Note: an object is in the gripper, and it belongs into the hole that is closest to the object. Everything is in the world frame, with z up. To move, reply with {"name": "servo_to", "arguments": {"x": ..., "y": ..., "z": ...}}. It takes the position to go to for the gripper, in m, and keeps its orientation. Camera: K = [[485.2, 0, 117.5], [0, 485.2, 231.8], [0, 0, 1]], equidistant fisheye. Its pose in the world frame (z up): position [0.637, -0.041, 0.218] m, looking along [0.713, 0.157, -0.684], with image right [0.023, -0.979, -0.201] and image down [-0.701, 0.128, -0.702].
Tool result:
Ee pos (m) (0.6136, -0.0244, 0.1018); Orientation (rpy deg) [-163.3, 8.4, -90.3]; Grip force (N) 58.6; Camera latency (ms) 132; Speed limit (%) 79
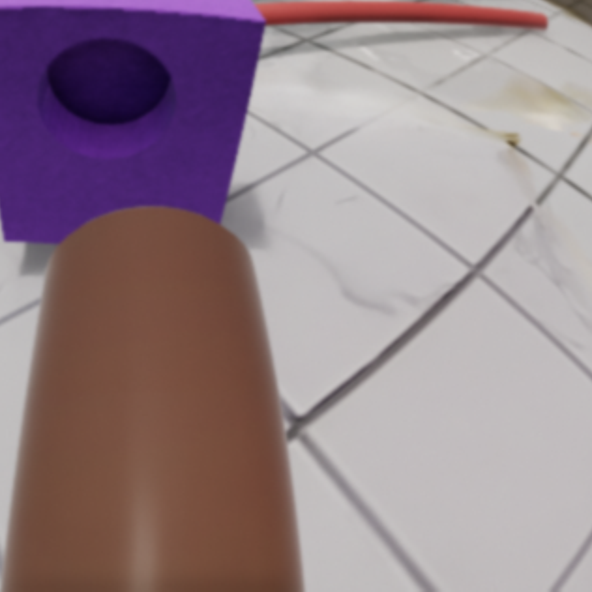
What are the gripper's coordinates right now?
(0.6136, -0.0244, 0.1018)
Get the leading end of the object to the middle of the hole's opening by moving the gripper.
{"name": "servo_to", "arguments": {"x": 0.7182, "y": -0.0075, "z": 0.1079}}
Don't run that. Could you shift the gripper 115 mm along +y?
{"name": "servo_to", "arguments": {"x": 0.6136, "y": 0.0906, "z": 0.1018}}
